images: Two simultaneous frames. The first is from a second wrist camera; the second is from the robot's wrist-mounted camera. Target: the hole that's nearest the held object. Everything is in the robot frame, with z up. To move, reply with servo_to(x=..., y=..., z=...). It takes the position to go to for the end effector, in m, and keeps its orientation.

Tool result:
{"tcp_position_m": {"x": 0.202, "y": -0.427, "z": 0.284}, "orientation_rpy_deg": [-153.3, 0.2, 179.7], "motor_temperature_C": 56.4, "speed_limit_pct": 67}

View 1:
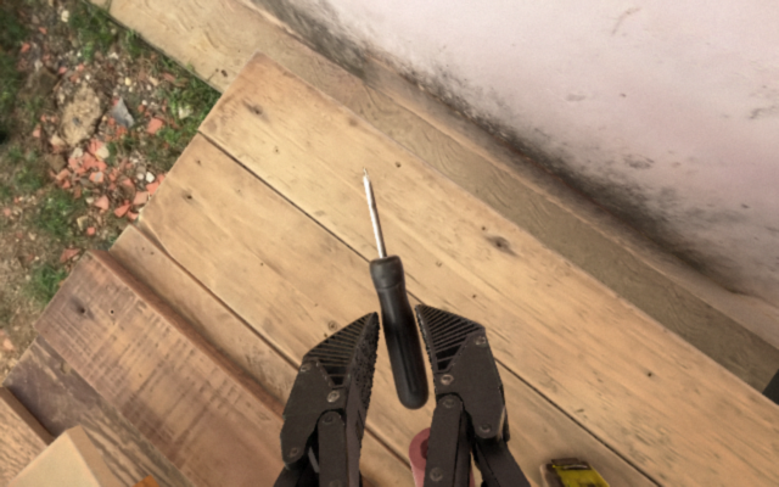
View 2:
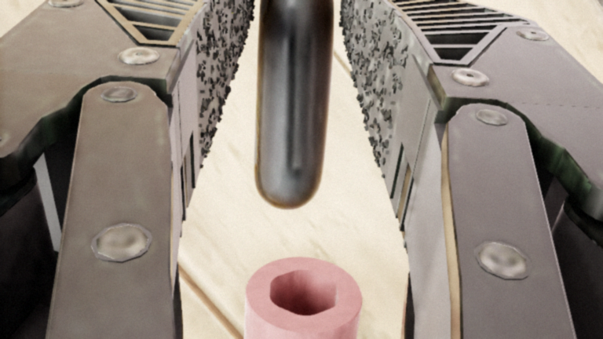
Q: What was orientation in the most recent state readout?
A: [-153.3, 0.2, 179.7]
